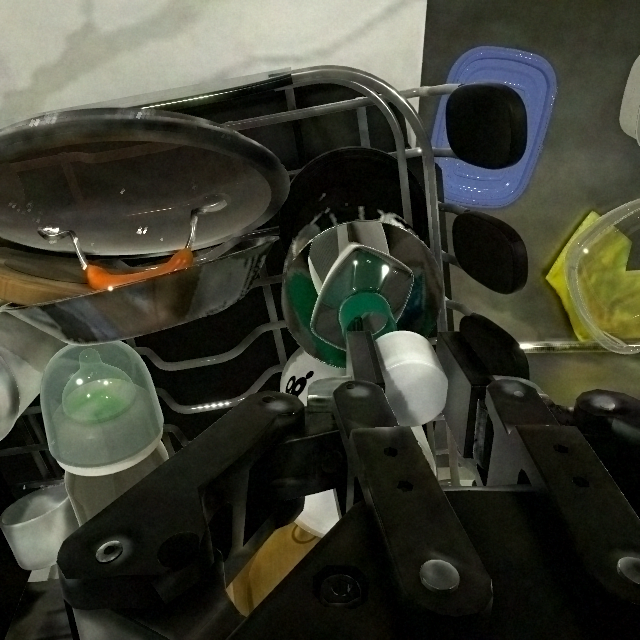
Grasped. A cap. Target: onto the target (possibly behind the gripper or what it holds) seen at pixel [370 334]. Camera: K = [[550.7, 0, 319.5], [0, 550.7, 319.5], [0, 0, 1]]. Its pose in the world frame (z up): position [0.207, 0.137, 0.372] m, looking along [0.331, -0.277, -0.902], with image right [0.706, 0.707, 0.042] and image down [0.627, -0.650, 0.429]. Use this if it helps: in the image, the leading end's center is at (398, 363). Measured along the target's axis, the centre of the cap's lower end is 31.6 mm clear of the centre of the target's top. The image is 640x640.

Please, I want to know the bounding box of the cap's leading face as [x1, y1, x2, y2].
[361, 330, 435, 394]
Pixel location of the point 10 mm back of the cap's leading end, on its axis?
(404, 380)
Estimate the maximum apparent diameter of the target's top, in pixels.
55
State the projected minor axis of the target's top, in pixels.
48
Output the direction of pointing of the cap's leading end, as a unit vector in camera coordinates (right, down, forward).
[-0.05, -0.44, 0.89]
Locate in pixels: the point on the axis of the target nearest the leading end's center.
(382, 379)
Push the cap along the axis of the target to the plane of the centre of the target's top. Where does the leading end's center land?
(384, 320)
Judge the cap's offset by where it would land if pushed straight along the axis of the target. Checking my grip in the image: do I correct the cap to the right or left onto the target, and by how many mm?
Left, 6 mm
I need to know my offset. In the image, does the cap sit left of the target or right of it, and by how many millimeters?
Right of it, 6 mm
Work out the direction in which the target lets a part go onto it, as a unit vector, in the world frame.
[0.00, 0.00, -1.00]
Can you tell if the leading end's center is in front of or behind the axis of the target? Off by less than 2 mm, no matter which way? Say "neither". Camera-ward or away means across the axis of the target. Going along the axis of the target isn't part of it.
In front
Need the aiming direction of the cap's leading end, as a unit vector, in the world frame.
[-0.02, 0.01, -1.00]
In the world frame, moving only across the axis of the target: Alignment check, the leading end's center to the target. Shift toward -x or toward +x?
+x
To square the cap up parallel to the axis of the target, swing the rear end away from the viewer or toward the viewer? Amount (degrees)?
1° toward
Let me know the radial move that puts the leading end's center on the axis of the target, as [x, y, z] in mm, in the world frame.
[0.7, -7.4, 0.0]
